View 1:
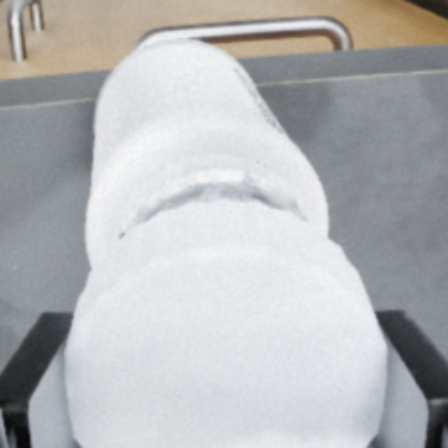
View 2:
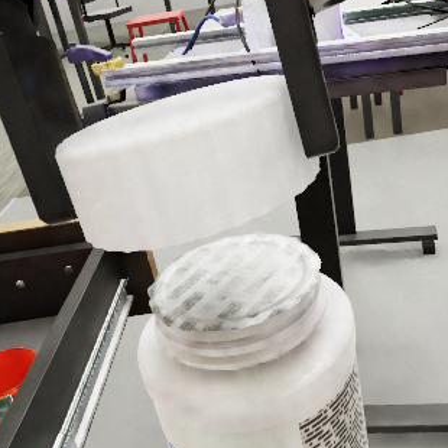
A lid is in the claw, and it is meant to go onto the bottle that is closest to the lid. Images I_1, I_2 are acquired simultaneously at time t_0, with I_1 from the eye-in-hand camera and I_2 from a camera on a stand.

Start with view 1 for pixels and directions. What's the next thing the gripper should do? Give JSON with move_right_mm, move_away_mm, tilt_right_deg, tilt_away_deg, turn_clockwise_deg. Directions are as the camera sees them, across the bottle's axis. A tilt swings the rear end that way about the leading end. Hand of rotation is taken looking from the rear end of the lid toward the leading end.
{"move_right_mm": 2.2, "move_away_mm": -1.4, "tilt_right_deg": 5, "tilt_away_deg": 7, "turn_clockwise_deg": 0}
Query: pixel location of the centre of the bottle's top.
[217, 268]
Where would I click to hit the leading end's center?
[223, 340]
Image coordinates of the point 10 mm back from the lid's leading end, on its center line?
[225, 369]
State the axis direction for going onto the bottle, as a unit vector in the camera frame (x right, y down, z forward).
[-0.11, -0.34, 0.93]
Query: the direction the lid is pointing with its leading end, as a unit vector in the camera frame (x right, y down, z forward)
[0.00, -0.25, 0.97]
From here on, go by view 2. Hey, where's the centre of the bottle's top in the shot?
[233, 273]
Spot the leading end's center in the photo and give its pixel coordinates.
[204, 194]
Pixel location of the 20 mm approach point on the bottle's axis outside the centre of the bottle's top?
[216, 197]
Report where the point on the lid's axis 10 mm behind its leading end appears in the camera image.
[190, 151]
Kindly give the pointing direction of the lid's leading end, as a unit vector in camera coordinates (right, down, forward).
[0.25, 0.92, 0.31]
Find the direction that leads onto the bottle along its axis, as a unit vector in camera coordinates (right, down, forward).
[0.15, 0.90, 0.42]
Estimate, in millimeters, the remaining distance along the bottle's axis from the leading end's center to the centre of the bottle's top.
21.9 mm
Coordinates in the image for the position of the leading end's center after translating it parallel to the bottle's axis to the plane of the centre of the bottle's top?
[224, 278]
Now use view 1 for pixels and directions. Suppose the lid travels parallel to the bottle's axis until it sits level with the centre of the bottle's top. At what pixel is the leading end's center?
[208, 277]
